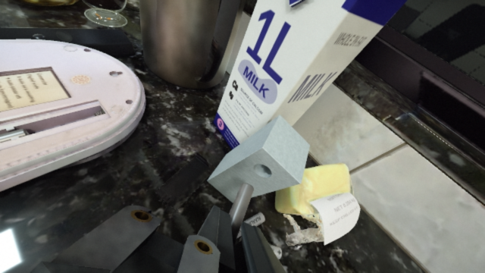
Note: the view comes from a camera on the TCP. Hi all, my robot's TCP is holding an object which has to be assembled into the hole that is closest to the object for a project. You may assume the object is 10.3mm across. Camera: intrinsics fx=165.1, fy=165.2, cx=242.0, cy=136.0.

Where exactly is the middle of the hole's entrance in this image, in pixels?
(262, 170)
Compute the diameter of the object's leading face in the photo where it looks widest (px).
14 px
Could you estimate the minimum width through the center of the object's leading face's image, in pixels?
5 px
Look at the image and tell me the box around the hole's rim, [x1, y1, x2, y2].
[253, 164, 271, 177]
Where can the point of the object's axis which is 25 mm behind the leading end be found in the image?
(234, 219)
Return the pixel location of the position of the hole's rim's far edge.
(259, 175)
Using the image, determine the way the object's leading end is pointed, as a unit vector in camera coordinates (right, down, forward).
[0.37, -0.73, 0.58]
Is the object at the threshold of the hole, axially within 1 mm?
No
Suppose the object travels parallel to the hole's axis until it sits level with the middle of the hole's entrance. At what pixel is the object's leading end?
(254, 172)
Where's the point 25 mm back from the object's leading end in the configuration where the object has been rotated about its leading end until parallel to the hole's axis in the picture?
(232, 216)
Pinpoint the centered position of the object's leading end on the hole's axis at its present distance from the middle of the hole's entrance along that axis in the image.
(256, 184)
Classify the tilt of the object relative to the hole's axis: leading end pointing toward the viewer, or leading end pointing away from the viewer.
Toward
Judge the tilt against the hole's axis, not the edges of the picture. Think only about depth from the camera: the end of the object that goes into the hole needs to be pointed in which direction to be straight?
Away from the camera
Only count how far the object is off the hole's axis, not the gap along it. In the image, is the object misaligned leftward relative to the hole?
Yes
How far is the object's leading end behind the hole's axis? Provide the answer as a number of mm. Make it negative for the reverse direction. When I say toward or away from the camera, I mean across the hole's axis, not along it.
7.0
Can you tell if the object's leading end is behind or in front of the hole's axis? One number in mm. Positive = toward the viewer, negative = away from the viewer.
-7.0
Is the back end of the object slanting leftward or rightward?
It slants rightward.
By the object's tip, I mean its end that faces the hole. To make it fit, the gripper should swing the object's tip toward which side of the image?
Right
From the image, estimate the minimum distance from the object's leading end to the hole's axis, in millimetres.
8.6 mm
